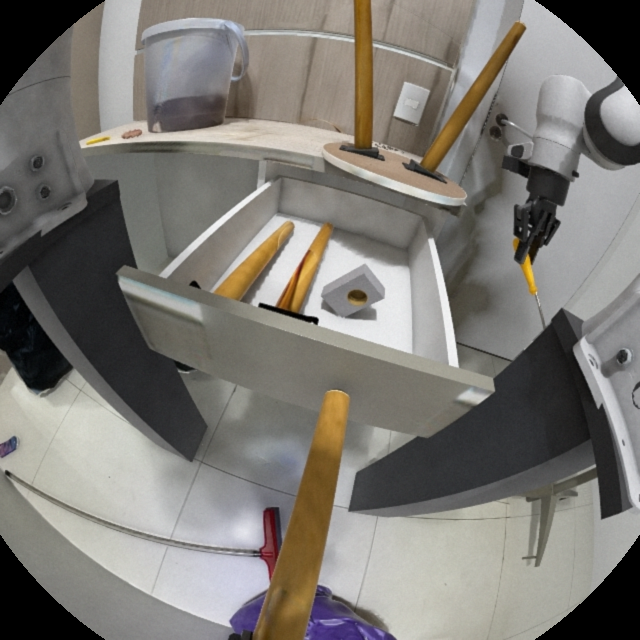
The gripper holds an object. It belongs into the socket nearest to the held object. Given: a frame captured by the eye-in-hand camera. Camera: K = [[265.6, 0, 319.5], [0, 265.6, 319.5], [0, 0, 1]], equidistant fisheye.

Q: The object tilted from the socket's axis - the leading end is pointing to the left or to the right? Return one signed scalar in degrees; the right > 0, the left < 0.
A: -1
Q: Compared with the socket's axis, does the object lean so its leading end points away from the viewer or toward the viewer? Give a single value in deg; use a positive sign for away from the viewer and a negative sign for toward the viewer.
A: 6
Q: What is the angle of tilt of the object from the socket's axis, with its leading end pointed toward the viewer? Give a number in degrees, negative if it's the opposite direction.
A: -6
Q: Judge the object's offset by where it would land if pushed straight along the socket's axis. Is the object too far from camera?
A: No
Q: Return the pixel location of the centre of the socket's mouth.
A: (357, 297)
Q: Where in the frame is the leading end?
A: (337, 392)
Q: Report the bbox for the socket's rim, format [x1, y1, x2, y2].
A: [347, 289, 367, 305]
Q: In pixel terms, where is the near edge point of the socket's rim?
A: (358, 290)
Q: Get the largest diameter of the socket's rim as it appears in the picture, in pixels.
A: 20 px
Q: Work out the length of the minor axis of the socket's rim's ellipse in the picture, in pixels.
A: 15 px
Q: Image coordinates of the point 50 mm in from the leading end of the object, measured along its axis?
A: (328, 442)
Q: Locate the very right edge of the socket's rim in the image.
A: (367, 299)
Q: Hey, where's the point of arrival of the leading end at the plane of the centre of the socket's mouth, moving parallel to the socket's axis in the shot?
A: (358, 290)
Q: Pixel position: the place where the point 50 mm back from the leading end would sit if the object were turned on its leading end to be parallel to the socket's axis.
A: (326, 443)
